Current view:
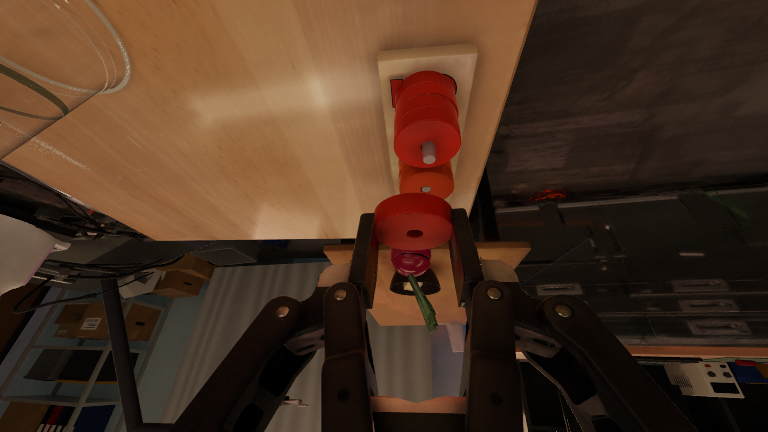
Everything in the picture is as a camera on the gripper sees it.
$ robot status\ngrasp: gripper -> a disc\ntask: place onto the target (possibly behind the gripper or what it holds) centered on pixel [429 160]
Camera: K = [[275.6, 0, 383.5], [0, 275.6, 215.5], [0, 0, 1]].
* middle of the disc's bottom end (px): (412, 214)
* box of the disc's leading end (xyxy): [373, 191, 452, 232]
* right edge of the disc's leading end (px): (452, 213)
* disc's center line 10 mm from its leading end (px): (413, 233)
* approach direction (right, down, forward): [0.04, -0.86, 0.50]
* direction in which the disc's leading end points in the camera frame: [0.03, -0.86, 0.51]
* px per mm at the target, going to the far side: 1.3
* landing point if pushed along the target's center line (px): (411, 160)
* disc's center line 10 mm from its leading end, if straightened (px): (413, 233)

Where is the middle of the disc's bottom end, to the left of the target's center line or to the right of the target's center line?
left

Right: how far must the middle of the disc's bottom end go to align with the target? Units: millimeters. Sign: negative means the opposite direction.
9.3

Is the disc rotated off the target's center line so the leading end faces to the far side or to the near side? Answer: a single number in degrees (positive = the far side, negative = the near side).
1
